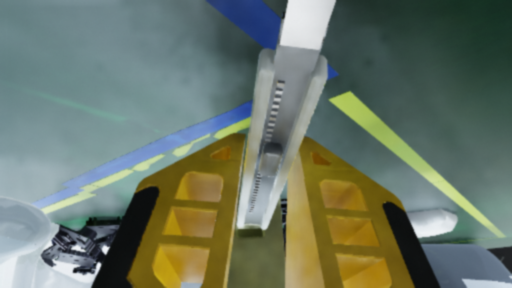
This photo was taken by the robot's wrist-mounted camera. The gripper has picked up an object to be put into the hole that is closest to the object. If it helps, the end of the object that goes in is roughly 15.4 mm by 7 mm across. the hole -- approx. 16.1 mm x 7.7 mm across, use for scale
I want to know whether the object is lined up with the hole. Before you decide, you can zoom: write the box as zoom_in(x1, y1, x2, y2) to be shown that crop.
zoom_in(200, 170, 300, 270)
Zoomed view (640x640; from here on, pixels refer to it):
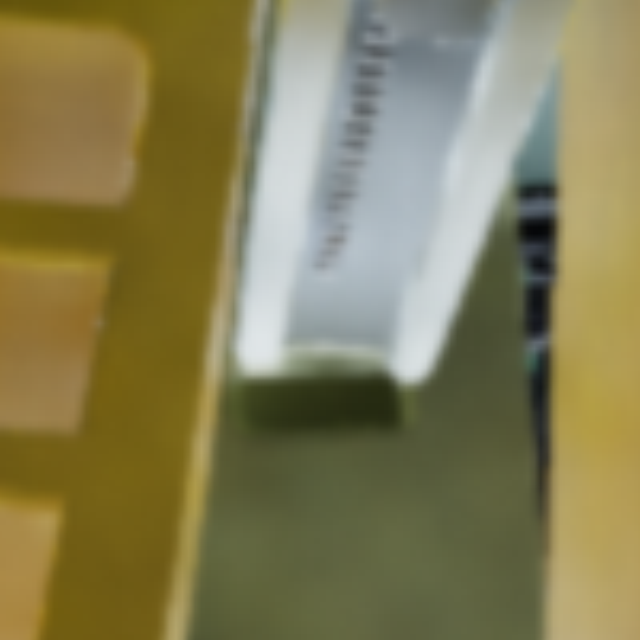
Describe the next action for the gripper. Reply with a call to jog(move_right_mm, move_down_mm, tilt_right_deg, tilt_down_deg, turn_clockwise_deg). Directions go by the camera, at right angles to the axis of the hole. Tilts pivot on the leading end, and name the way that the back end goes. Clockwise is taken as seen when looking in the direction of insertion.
jog(0.3, 0.0, -1, 6, -8)
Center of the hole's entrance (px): [323, 387]
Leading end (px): [334, 333]
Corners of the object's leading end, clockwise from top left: [241, 279], [434, 300], [428, 388], [231, 367]
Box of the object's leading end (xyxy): [231, 279, 434, 388]
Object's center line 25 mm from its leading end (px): [363, 223]
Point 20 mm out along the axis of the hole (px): [335, 341]
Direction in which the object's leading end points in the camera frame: [-0.09, 0.49, 0.87]
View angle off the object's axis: 17.7°
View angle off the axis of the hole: 10.5°
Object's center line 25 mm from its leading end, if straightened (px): [353, 259]
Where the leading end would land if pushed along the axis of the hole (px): [320, 387]
